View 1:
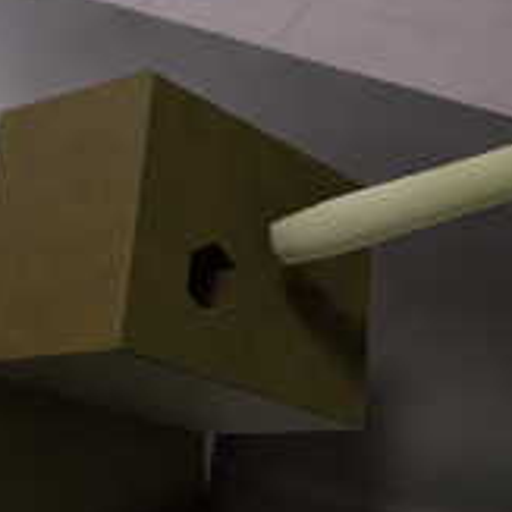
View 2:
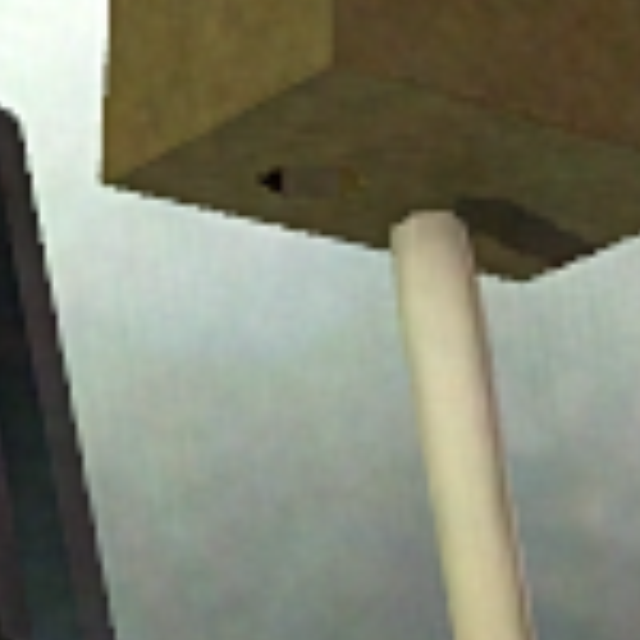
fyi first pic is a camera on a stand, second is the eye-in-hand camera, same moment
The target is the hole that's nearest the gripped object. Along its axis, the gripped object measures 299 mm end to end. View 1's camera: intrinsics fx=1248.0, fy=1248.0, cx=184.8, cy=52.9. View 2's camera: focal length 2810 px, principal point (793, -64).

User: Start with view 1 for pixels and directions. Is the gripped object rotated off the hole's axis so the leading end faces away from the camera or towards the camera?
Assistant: towards
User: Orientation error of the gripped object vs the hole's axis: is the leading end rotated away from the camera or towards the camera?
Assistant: towards
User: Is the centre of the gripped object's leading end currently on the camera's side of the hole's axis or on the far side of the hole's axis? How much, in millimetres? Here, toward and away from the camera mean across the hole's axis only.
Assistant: far side, 9 mm
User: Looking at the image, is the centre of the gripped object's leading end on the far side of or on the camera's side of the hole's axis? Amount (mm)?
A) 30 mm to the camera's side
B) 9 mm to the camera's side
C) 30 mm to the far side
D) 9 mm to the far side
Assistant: D
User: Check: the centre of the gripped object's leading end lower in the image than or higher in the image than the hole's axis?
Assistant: higher
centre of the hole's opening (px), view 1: (212, 279)
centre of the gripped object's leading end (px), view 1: (275, 244)
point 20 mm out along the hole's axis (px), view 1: (357, 260)
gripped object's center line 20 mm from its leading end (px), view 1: (425, 198)
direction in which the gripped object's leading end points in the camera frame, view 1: [-0.79, 0.33, 0.52]
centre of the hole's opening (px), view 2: (313, 181)
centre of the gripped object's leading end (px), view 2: (425, 213)
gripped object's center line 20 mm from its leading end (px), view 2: (462, 440)
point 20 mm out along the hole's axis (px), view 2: (308, 417)
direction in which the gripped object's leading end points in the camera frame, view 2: [-0.21, -0.85, 0.48]
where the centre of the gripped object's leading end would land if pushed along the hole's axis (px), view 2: (425, 178)
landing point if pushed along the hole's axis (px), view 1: (255, 247)
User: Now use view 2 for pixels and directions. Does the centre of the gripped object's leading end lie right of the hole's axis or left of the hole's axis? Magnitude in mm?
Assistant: right, 9 mm
